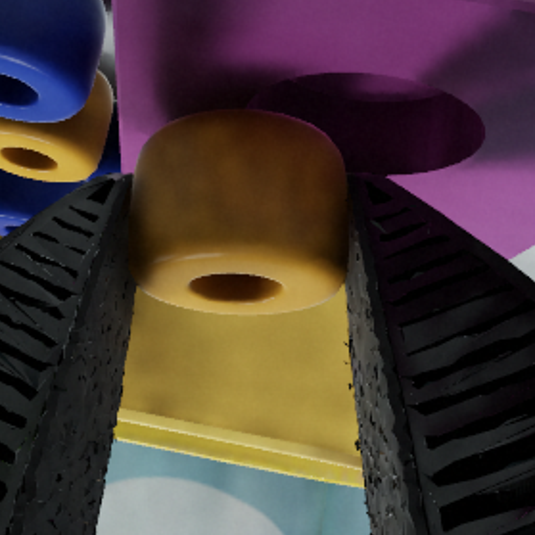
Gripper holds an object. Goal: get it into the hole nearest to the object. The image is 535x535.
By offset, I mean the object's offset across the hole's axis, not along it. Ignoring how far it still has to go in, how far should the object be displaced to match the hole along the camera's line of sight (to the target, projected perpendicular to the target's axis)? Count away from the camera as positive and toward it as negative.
-7.0 mm
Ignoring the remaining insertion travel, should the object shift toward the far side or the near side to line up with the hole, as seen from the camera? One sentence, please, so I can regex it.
It should shift toward the near side.
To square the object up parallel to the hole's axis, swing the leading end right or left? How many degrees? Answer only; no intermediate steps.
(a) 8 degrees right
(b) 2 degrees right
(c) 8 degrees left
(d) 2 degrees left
a
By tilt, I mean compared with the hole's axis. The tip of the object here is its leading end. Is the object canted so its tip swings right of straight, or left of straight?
Left
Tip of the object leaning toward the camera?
No
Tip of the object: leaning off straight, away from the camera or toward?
Away
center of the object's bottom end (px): (239, 153)
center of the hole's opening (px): (360, 130)
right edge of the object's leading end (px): (340, 155)
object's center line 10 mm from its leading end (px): (237, 221)
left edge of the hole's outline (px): (244, 114)
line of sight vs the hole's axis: 65 degrees
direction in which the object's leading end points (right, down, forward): [0.07, -0.91, 0.41]
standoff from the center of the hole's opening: 2.4 mm
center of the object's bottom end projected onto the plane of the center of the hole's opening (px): (242, 136)
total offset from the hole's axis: 16.4 mm
